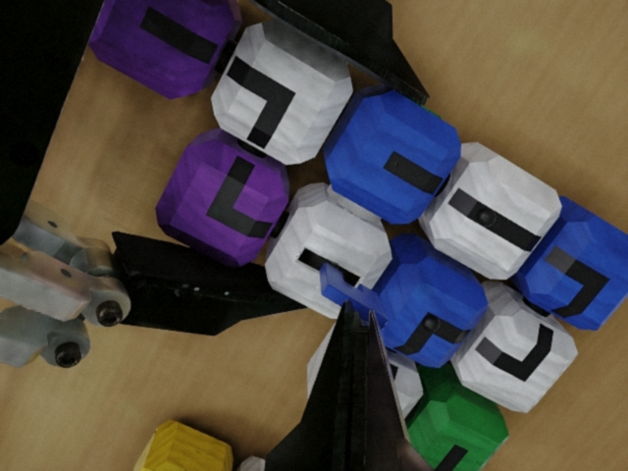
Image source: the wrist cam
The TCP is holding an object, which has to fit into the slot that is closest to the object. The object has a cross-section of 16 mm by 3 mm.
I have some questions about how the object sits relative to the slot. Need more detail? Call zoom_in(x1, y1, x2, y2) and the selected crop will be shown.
zoom_in(260, 240, 420, 400)
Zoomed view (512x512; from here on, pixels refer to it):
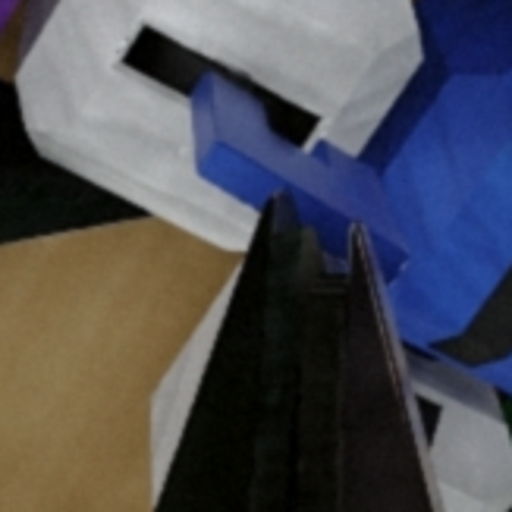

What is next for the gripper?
Tilt the object's back end 8° farther from the camera, pivoting on its leading end. Shift the object 4.2 mm left and 3.2 mm closer to the camera. Then slide it straight in.

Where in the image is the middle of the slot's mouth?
(221, 92)

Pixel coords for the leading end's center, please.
(279, 124)

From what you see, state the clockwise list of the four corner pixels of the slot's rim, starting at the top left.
(144, 25), (322, 120), (297, 157), (120, 64)

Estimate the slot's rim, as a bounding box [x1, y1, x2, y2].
[120, 25, 322, 157]

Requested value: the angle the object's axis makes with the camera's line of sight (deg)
17

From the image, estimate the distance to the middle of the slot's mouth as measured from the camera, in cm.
14.3 cm

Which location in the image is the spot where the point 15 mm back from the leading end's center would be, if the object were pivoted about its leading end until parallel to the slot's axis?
(297, 210)

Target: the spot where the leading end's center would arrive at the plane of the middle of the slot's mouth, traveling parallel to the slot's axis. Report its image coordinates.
(278, 119)

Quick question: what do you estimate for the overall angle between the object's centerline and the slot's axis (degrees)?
8
